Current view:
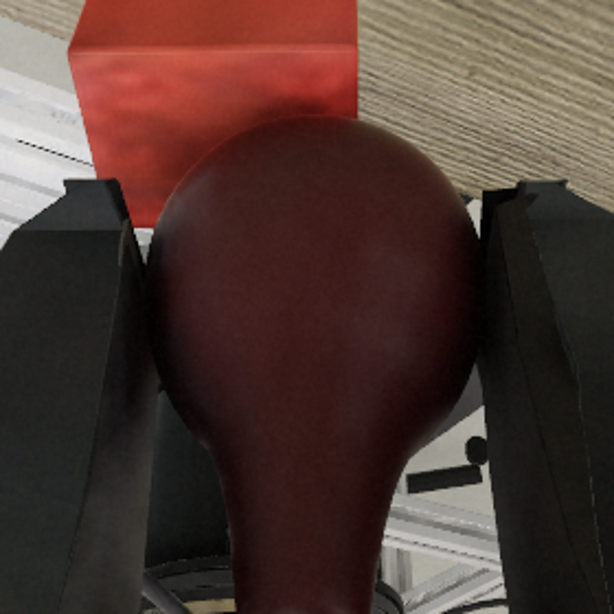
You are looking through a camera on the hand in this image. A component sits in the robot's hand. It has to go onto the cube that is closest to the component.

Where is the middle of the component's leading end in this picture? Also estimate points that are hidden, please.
(317, 219)
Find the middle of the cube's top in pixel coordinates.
(224, 152)
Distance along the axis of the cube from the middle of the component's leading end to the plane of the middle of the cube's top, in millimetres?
5 mm
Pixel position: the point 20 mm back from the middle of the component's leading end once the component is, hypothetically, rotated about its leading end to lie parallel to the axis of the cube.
(313, 408)
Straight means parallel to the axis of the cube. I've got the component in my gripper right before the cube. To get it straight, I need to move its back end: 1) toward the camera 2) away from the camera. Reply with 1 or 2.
2
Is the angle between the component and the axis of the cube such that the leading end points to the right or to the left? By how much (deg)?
Right, 1 degree
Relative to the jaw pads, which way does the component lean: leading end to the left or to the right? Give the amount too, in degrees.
Right, 1 degree
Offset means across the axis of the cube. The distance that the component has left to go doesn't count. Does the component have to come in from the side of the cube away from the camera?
Yes
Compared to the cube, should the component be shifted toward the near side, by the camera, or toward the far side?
Toward the near side, 5 mm.
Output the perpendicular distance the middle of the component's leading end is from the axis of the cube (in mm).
11 mm
